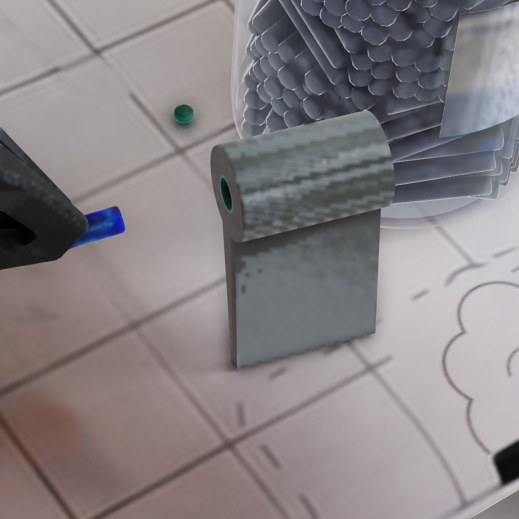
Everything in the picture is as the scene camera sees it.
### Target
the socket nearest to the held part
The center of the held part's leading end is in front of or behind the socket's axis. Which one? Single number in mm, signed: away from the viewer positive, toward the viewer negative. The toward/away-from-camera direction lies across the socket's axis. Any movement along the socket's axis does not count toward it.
-9

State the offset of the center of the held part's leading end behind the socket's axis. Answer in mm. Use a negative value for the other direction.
-9

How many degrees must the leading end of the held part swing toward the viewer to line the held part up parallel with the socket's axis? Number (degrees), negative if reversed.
-5

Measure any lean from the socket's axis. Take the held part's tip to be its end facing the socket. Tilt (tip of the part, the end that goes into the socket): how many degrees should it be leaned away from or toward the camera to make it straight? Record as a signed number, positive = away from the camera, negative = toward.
5°

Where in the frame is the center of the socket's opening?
(226, 194)

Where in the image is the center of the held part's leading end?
(121, 218)

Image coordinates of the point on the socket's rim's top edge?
(222, 177)

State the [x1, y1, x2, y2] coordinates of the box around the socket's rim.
[220, 177, 231, 210]

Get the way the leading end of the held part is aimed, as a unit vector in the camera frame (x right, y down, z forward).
[0.94, -0.29, 0.16]

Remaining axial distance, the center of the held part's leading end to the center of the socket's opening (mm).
30 mm

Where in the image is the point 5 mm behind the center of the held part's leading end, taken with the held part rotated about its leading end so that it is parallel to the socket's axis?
(103, 222)

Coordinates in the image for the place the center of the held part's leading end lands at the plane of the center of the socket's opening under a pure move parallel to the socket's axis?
(234, 191)

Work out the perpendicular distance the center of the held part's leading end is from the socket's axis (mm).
9 mm
